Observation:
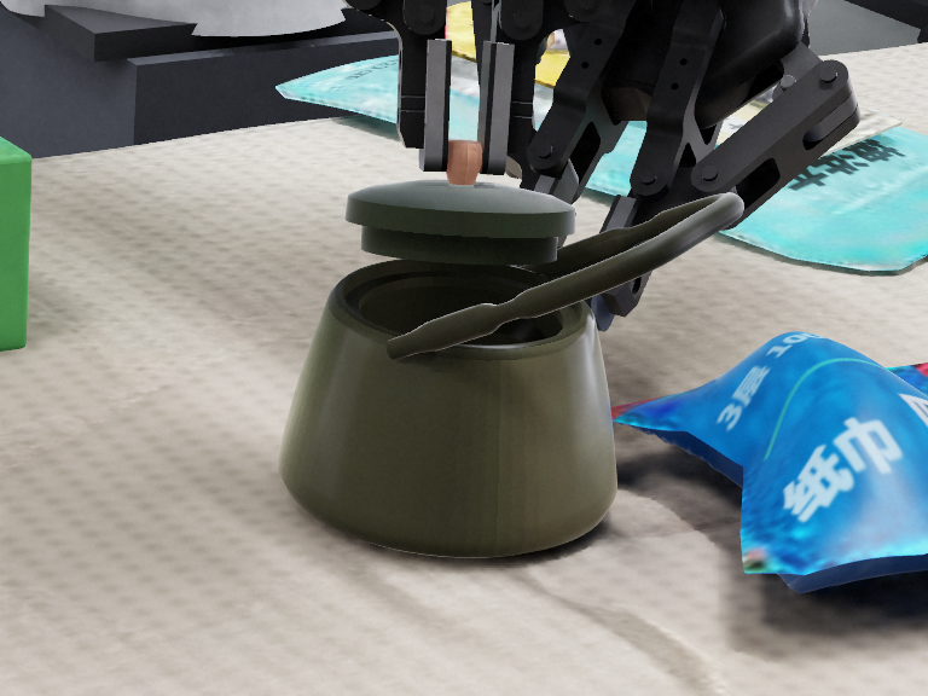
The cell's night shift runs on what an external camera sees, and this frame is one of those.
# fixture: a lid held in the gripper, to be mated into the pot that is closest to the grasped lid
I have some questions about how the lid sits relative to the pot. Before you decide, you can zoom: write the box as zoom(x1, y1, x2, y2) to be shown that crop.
zoom(230, 0, 640, 410)
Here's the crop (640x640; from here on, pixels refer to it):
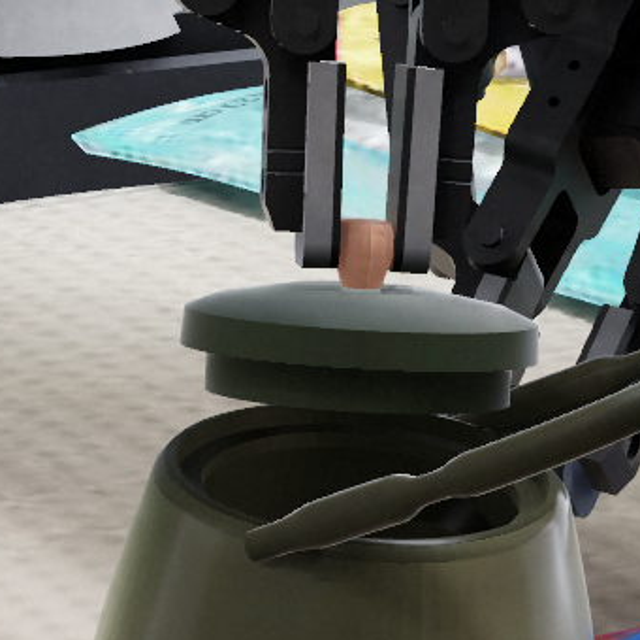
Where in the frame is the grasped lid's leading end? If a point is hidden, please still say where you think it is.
(356, 395)
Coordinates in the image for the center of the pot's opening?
(363, 469)
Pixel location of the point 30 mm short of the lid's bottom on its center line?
(366, 232)
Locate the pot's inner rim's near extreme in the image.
(357, 538)
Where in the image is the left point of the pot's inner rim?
(175, 453)
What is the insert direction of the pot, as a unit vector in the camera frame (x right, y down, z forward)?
[-0.08, 0.93, 0.37]
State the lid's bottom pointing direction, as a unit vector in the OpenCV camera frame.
[-0.06, 0.99, 0.13]
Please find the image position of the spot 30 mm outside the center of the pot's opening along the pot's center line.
(376, 315)
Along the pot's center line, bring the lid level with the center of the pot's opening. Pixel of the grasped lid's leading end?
(351, 461)
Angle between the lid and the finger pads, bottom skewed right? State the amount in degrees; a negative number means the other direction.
0
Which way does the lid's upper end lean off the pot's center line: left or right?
Left
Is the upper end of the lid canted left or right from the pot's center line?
Left
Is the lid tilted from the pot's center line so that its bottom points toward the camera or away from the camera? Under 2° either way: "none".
Toward
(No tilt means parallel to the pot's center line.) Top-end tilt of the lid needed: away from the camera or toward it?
The top end needs tilting 14° toward the camera.
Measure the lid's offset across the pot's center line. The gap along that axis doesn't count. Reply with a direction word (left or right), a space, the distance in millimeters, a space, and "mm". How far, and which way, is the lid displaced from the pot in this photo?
left 2.3 mm
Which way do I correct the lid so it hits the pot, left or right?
right
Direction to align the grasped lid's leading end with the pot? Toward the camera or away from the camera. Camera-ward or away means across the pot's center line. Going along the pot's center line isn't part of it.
Toward
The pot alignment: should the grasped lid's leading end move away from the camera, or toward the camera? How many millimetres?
Toward, 3.6 mm
